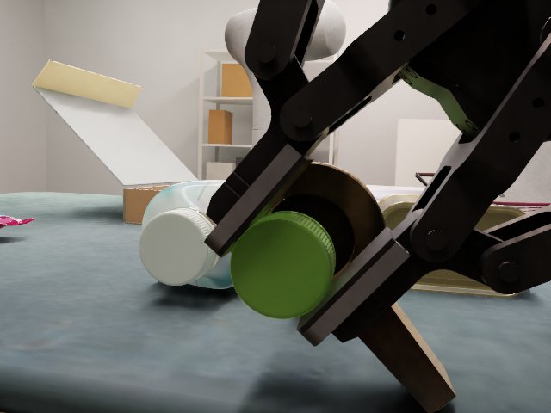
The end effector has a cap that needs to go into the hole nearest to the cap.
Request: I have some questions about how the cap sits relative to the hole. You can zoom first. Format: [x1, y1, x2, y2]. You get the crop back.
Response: [170, 110, 420, 360]
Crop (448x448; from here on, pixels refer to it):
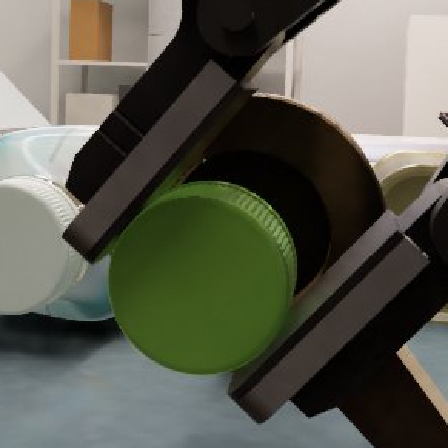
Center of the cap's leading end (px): (210, 266)
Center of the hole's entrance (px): (244, 235)
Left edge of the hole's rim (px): (160, 233)
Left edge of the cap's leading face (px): (127, 263)
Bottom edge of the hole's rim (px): (243, 320)
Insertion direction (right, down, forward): [0.17, -0.09, 0.98]
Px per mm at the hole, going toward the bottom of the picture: 5.5

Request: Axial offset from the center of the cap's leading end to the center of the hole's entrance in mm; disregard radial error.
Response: Can't tell exactly when looking along the axis: about 2 to 19 mm. A side view would help.
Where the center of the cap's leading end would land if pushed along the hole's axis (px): (215, 260)
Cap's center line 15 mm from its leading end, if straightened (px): (196, 284)
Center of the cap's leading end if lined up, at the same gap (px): (240, 241)

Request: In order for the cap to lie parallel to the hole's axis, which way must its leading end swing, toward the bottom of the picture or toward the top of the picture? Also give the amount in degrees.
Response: Down, 1°

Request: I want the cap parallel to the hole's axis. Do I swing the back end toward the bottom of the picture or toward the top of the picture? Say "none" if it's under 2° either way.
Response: none

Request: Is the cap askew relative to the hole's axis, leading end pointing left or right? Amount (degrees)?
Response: 0°

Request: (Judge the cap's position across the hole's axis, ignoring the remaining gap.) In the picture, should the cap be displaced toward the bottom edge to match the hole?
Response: No

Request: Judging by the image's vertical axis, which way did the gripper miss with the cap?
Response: Down
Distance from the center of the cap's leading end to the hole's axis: 7.0 mm
